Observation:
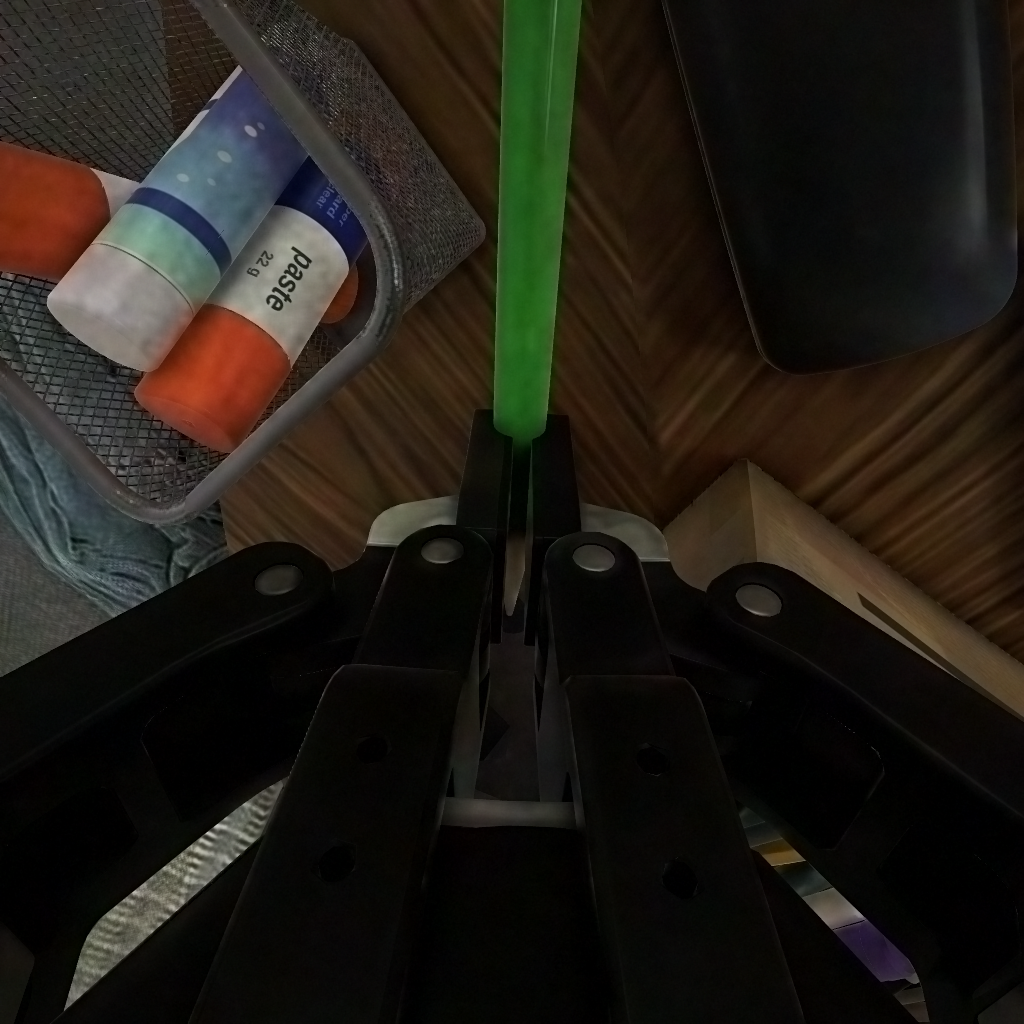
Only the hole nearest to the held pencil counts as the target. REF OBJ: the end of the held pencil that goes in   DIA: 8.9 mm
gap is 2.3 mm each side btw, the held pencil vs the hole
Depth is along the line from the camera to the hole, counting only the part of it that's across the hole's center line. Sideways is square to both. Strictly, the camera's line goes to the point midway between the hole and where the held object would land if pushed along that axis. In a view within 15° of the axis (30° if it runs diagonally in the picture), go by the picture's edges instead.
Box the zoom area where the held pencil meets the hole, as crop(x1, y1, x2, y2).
crop(430, 470, 650, 690)
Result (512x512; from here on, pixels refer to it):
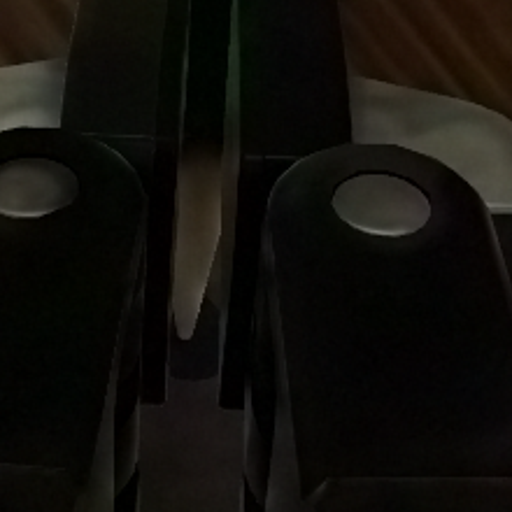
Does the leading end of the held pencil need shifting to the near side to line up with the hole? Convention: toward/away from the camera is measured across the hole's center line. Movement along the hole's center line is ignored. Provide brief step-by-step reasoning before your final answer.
Leading end at (184, 334), hole at (168, 322)
Gap along the axis ≈ 2.9 mm
Pushed straight in, it lands at (171, 355)
Its miss has a component of 25.1 px to the near side
Scale that way ≈ 7.03 px/mm
Offset = 25.1 / 7.03 = 3.6 mm
Final answer: no
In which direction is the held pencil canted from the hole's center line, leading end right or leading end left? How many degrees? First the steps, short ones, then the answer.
Leading end at (184, 334)
30 mm back along its center line: (200, 54)
If it were straight, that would be at (348, 88)
The difference has a component of 141.5 px left
At about 12.69 px/mm, that's 141.5 / 12.69 = 11.2 mm
Its tail end leans asin(11.2 / 30) = 22° that way, so its leading end points right
Final answer: right, 22 degrees
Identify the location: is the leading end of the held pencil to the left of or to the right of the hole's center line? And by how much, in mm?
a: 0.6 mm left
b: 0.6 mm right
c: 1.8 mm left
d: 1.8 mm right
d
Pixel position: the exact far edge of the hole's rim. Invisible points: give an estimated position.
(193, 285)
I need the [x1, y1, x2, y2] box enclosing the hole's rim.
[101, 268, 233, 380]
